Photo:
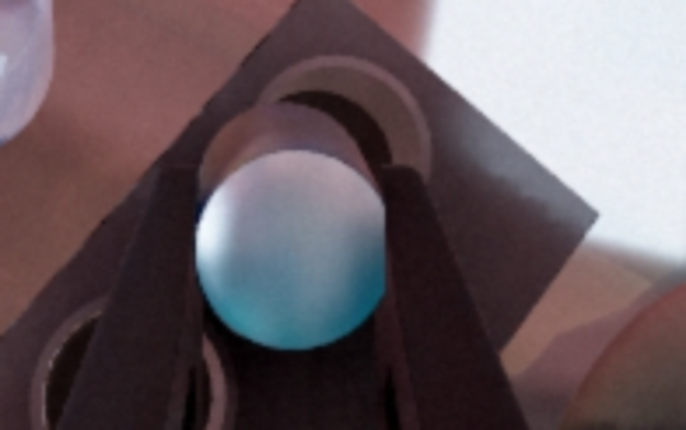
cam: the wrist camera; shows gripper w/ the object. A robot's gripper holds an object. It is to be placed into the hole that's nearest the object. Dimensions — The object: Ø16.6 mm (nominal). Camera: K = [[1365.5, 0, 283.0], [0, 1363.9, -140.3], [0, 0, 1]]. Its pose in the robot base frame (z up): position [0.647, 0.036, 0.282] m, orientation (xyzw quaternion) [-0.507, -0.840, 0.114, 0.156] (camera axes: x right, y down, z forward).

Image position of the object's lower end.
[282, 187]
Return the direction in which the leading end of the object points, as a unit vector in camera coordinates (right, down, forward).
[-0.05, 0.00, 1.00]
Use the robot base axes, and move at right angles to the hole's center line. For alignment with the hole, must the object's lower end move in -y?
No
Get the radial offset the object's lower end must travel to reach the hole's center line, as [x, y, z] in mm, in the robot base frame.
[-6.8, 3.8, 0.0]
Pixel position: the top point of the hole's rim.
[337, 65]
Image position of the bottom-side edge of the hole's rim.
[340, 237]
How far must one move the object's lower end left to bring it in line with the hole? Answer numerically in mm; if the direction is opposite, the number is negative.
-6
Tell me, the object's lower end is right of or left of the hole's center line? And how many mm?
6 mm left
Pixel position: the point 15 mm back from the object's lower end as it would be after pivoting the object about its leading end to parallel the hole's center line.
[307, 165]
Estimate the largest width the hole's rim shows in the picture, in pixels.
172
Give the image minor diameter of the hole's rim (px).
164
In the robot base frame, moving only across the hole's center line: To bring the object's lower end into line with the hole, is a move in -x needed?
Yes
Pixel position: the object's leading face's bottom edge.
[281, 272]
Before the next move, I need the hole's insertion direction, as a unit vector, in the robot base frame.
[0.00, 0.00, -1.00]
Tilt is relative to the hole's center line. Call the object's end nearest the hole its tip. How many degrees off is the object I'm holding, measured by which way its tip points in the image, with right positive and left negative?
5°
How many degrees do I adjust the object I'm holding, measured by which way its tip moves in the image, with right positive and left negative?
-5°
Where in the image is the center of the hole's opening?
[338, 149]
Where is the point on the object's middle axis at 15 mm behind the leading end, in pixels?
[290, 228]
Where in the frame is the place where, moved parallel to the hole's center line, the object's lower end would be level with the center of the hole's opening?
[276, 192]
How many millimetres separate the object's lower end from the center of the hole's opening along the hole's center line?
Can't tell exactly when looking along the axis: roughly 2 to 17 mm. A look from the side would help.
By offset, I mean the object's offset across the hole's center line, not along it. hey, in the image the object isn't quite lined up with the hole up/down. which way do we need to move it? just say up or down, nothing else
up
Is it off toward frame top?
No
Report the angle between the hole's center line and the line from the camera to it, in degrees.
14
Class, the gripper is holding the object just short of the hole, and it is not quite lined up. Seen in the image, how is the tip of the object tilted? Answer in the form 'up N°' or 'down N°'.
up 20°
